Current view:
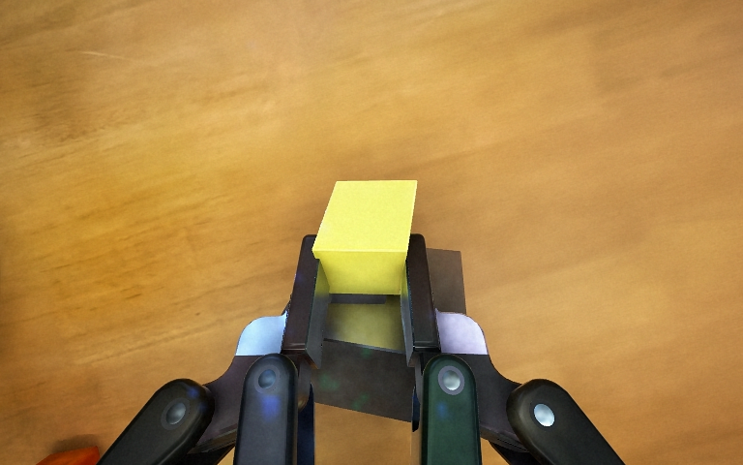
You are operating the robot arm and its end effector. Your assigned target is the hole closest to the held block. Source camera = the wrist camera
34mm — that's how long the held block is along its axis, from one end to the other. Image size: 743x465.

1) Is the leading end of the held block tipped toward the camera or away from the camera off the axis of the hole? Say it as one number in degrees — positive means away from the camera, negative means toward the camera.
23
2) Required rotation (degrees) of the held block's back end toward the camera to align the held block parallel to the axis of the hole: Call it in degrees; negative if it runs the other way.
-23
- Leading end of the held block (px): (371, 262)
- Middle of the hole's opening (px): (355, 277)
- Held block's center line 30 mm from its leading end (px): (368, 219)
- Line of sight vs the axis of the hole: 48°
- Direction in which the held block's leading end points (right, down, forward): [0.03, 0.56, 0.83]
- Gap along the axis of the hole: 7.4 mm
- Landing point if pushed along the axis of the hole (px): (371, 276)
